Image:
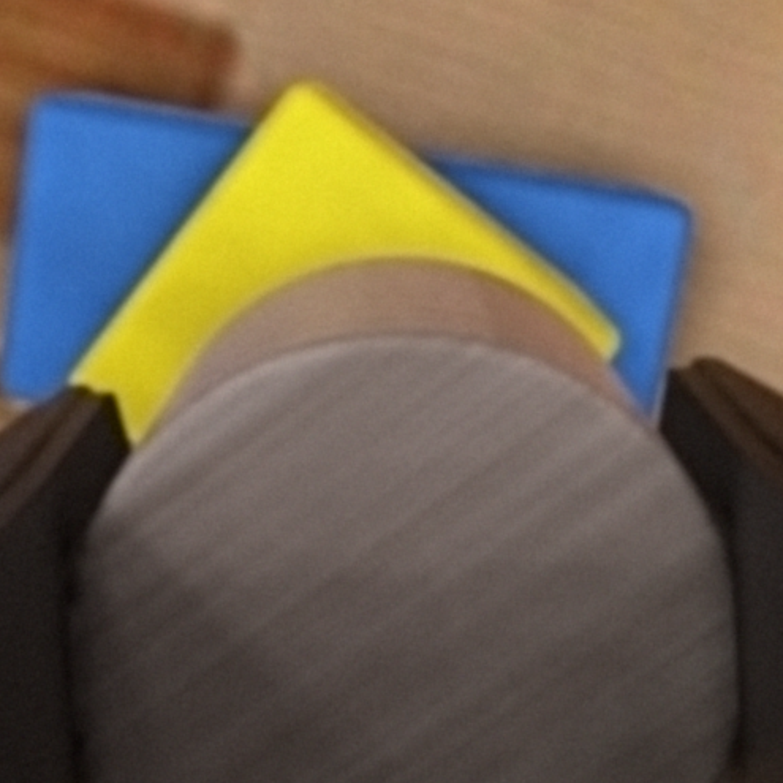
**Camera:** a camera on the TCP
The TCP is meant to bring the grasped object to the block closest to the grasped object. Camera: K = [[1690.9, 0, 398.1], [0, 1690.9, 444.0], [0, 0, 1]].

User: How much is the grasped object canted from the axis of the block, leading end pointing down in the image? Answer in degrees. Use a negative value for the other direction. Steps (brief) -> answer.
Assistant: Leading end at (398, 505)
20 mm back along its center line: (401, 609)
If it were straight, that would be at (404, 605)
The difference has a component of 4.0 px down in the image
At about 19.32 px/mm, that's 4.0 / 19.32 = 0.2 mm
Its back end leans asin(0.2 / 20) = 1° that way, so its leading end points up in the image
Answer: -1
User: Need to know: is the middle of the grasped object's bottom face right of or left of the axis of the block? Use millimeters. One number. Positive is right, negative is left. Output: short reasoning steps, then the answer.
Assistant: Leading end at (398, 505), block at (343, 365)
Gap along the axis ≈ 31.4 mm
Pushed straight on, it lands at (393, 406)
Its miss has a component of 49.3 px right
Scale that way ≈ 12.66 px/mm
Offset = 49.3 / 12.66 = 3.9 mm
Answer: 3.9
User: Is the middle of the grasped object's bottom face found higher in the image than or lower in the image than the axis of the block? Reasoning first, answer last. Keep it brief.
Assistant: Leading end at (398, 505), block at (343, 365)
Gap along the axis ≈ 31.4 mm
Pushed straight on, it lands at (393, 406)
Its miss has a component of 40.8 px down in the image
Scale that way ≈ 12.46 px/mm
Offset = 40.8 / 12.46 = 3.3 mm
Answer: lower
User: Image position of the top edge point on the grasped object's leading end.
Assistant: (398, 254)
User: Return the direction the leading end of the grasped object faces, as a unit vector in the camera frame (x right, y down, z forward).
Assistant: [-0.01, -0.22, 0.97]
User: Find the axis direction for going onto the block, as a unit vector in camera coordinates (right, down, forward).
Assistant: [-0.01, -0.21, 0.98]
